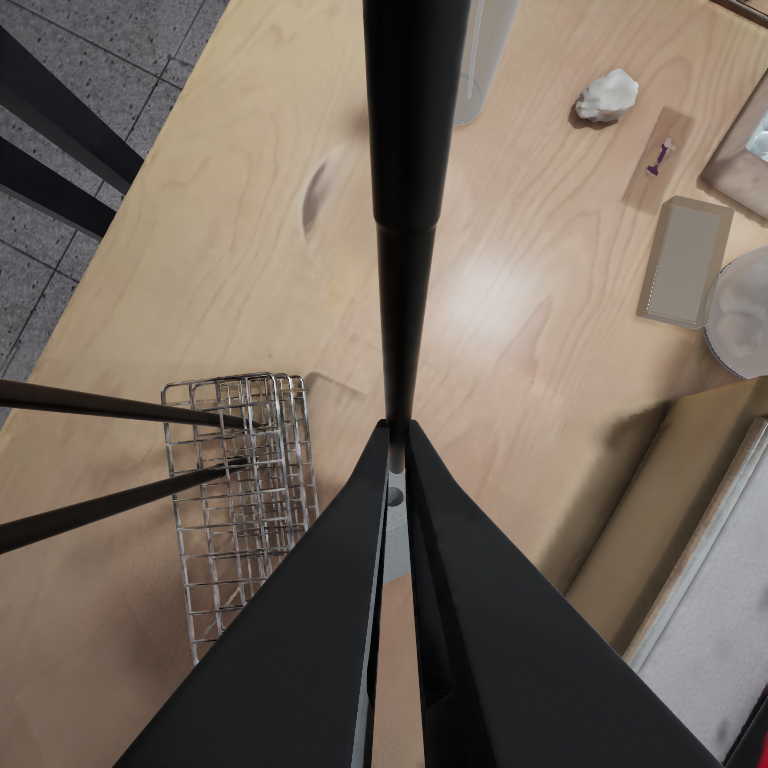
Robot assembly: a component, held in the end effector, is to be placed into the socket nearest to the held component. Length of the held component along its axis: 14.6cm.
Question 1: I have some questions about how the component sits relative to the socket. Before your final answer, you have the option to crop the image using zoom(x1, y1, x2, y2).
zoom(290, 400, 470, 580)
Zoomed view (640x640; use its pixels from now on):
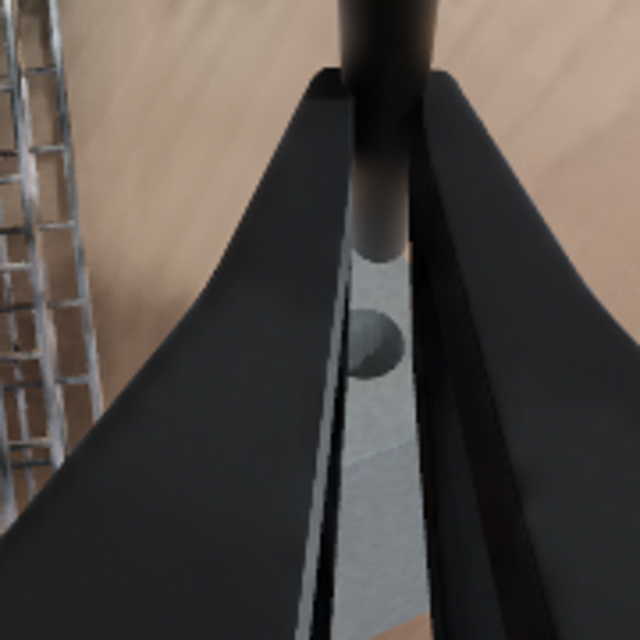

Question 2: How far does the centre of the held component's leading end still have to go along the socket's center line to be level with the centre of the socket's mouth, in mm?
27.1 mm

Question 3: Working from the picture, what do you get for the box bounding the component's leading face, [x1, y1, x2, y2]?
[348, 203, 410, 265]

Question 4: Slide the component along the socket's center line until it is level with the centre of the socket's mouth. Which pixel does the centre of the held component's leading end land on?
(376, 372)

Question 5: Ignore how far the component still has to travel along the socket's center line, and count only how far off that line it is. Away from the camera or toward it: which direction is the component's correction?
Away from the camera.

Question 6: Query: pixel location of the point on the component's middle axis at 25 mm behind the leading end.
(382, 162)

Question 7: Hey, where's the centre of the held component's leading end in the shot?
(379, 233)

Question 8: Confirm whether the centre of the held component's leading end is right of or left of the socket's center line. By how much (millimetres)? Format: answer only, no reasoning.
right, 1.9 mm

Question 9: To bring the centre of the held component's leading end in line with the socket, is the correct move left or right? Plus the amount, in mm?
left, 1.9 mm

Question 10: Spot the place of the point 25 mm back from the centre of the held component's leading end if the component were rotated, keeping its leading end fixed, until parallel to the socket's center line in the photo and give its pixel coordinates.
(381, 75)

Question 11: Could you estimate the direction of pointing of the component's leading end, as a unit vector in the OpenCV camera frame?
[0.02, 0.54, 0.84]

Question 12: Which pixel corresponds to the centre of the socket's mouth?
(363, 342)

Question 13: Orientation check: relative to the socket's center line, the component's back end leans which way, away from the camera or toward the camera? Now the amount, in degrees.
toward, 27°
